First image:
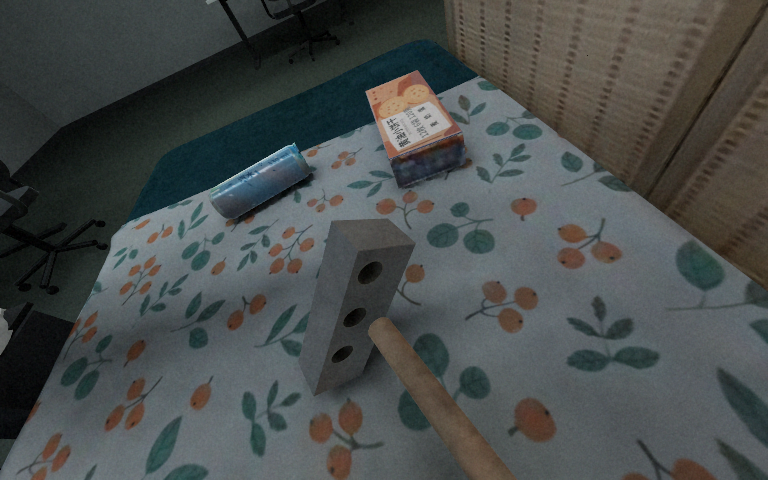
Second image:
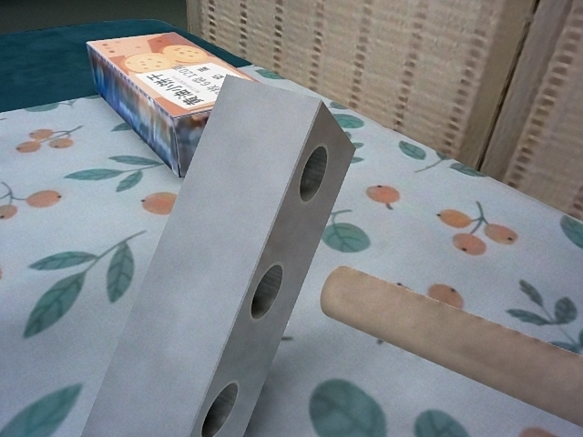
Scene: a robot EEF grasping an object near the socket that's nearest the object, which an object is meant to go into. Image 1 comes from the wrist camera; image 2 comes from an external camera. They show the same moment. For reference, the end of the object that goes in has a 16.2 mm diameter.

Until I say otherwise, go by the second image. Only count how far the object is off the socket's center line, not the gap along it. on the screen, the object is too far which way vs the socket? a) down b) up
b
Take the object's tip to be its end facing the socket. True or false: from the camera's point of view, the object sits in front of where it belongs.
False
